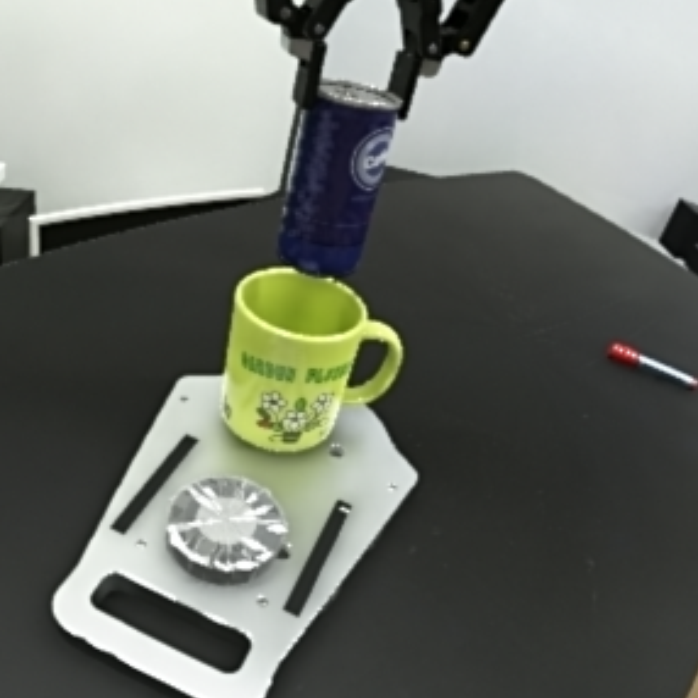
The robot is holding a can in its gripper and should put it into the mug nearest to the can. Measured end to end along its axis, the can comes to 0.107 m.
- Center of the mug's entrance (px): [302, 300]
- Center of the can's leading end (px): [317, 258]
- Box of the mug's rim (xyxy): [241, 270, 362, 336]
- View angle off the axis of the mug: 59.9 deg
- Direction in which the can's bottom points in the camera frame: [-0.20, 0.68, 0.70]
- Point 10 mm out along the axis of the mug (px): [305, 287]
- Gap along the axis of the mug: 33 mm
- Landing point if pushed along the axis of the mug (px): [306, 303]
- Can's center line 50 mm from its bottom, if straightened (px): [335, 183]
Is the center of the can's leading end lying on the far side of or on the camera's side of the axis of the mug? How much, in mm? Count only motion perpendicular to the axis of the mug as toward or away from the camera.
Unclear from this view: probably between 7 mm to the camera's side and 6 mm to the far side. A closer look or another angle would help.
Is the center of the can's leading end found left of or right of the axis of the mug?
Right
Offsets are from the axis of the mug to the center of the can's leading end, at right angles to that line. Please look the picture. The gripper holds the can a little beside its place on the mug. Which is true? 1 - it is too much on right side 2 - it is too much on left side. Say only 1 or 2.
1
